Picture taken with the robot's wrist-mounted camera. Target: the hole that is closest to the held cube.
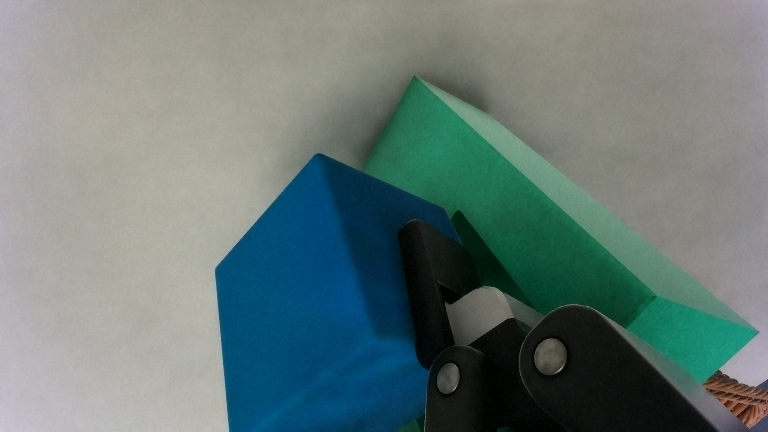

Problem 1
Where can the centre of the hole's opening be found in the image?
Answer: x=446, y=325
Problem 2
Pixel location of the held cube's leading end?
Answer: x=416, y=319
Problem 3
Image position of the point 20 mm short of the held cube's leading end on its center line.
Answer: x=368, y=311
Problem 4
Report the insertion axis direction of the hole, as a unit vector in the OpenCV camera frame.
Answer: [0.83, 0.28, 0.48]
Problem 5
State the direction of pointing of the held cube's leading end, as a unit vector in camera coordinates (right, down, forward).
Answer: [0.70, 0.26, 0.67]
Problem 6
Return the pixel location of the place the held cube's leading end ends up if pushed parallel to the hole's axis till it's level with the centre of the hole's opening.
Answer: x=438, y=324
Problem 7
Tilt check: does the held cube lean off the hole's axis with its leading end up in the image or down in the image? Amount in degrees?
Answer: 1.3 degrees up
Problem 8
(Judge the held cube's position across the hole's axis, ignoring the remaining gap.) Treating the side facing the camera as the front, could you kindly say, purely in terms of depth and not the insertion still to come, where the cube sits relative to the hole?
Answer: Behind it
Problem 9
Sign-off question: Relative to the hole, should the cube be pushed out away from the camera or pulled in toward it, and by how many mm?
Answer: In toward the camera, 4 mm
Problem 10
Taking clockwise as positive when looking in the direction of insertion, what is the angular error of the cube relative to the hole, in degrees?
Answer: 12.8°
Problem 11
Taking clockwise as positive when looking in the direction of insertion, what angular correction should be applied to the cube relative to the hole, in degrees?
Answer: -12.8°
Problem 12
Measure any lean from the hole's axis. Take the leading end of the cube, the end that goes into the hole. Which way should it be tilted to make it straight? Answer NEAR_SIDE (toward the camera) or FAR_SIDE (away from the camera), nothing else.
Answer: NEAR_SIDE
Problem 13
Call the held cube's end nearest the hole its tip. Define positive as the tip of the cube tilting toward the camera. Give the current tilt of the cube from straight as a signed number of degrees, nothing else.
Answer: -13.0
